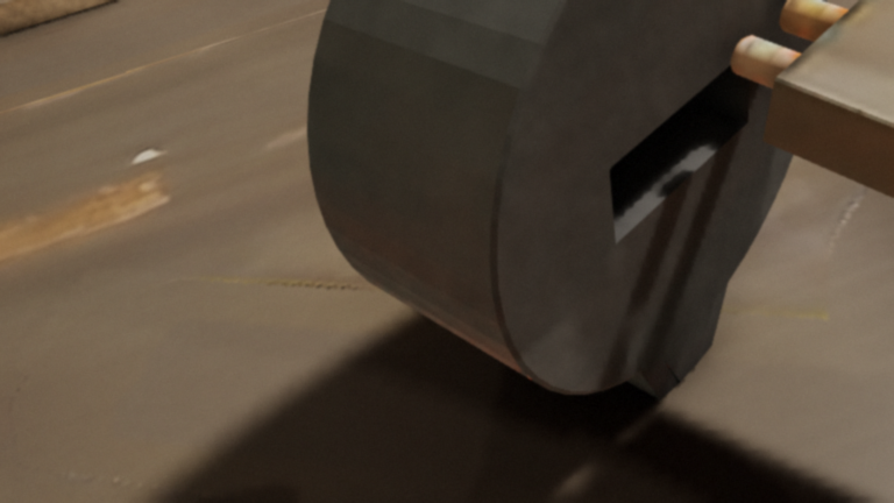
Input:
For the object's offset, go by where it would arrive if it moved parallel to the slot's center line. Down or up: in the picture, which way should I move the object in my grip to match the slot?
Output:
down

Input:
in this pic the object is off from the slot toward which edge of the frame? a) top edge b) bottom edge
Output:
a

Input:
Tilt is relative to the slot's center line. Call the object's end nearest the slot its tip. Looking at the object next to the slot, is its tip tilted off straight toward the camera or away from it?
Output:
Its tip is tilted off toward the camera.

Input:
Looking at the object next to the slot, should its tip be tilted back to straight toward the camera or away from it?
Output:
Its tip should be tilted back away from the camera.

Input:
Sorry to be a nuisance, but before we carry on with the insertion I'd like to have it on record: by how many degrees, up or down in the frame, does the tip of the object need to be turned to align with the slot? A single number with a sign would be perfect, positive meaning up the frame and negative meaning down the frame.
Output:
-5°

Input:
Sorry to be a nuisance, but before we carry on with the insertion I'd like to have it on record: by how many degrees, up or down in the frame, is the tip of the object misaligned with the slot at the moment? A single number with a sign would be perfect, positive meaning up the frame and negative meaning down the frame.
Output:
+5°

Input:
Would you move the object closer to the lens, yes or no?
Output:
Yes

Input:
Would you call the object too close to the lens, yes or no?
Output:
No

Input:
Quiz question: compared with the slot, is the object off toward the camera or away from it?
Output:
Away from it
